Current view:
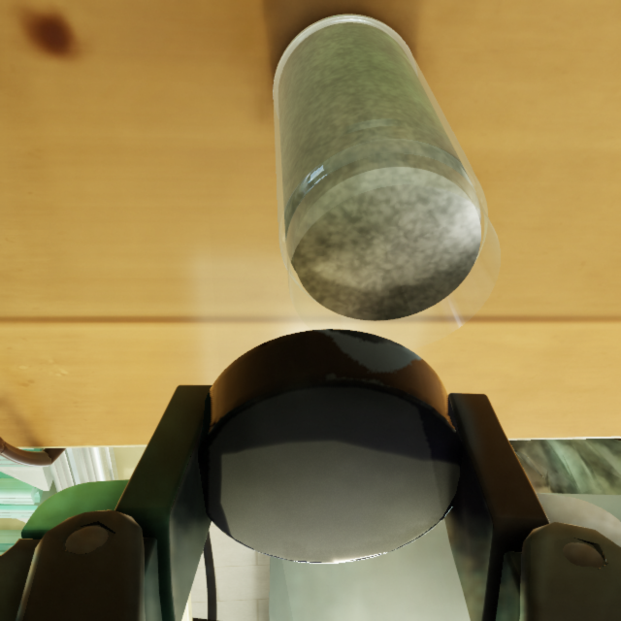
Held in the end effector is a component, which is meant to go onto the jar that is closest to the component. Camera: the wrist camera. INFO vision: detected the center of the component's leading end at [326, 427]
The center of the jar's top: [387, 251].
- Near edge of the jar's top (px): [377, 167]
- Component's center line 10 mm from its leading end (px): [329, 471]
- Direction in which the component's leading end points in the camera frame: [-0.03, -0.57, 0.82]
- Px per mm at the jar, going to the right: 5.2
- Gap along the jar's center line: 28 mm
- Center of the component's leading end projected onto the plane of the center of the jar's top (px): [316, 323]
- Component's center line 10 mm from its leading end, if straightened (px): [331, 475]
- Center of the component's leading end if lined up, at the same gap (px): [413, 352]
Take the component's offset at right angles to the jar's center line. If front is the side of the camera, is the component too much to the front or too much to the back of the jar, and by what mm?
Too much to the back, 16 mm.
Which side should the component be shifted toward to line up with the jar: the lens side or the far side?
the lens side
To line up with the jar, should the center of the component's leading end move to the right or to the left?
Right
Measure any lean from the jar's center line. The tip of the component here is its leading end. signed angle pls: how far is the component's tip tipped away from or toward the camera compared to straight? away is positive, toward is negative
+7.1°
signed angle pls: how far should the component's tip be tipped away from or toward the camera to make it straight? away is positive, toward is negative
-7.1°
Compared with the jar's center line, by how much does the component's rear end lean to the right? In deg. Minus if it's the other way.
-0.7
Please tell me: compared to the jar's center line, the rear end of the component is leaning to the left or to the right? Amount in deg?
Left, 0.7 deg
